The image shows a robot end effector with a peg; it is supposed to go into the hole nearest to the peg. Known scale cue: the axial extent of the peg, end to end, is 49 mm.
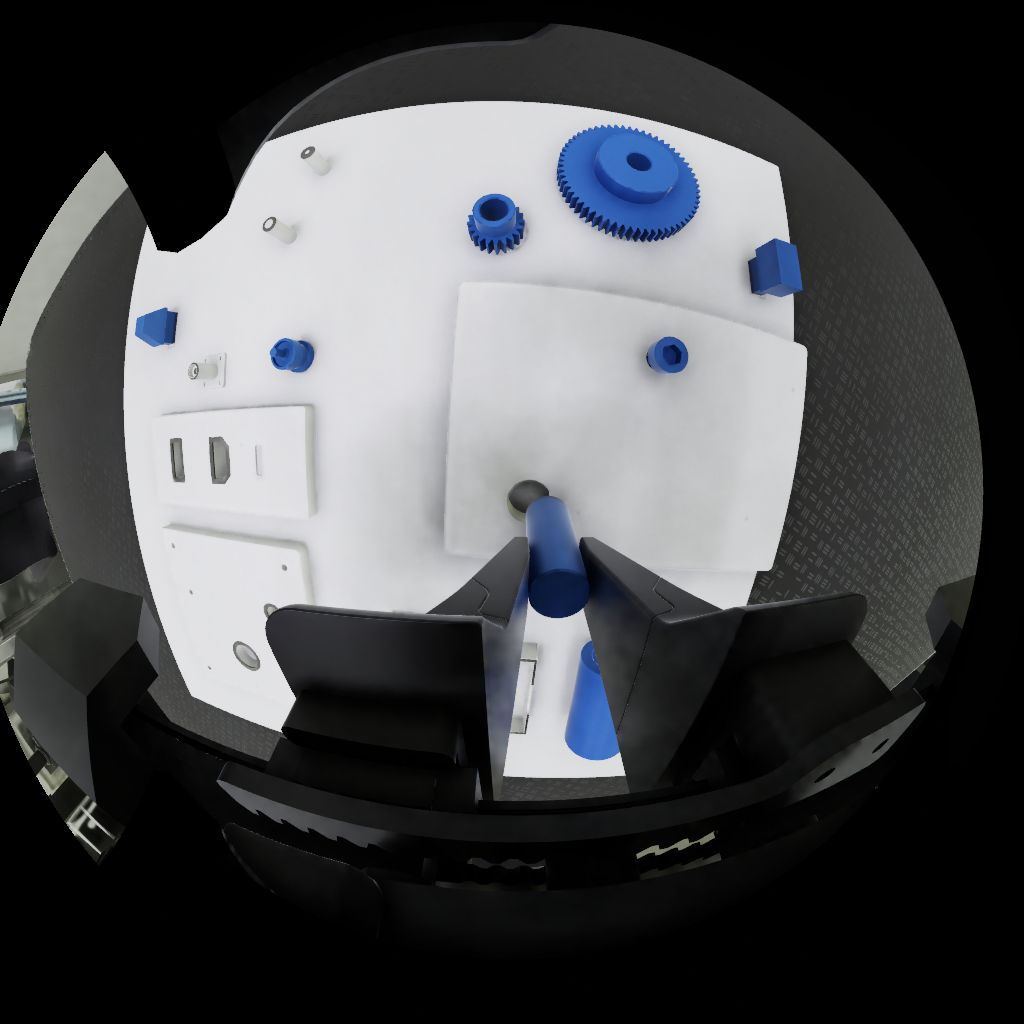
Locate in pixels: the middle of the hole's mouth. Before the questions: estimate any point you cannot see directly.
(529, 502)
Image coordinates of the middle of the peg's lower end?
(547, 515)
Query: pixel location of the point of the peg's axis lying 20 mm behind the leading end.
(551, 541)
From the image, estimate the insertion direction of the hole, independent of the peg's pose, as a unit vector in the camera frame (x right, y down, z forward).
[0.02, -0.27, 0.96]
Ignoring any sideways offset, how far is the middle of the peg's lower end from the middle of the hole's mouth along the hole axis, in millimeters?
Hard to tell when looking along the axis: probably 0 to 9 mm. A side view would settle it.
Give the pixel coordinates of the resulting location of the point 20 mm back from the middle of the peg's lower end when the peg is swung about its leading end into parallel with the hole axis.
(551, 533)
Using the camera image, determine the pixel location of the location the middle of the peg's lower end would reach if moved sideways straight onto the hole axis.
(529, 504)
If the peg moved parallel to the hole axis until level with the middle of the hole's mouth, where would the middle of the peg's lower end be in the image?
(546, 512)
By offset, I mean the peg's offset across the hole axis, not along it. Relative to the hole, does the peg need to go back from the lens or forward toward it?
Forward toward the lens, 5 mm.
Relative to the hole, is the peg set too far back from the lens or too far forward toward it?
Too far back from the lens, 5 mm.
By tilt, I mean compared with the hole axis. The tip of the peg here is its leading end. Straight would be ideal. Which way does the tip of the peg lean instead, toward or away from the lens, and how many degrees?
Toward the lens, 8°
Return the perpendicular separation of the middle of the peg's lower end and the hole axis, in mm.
8 mm
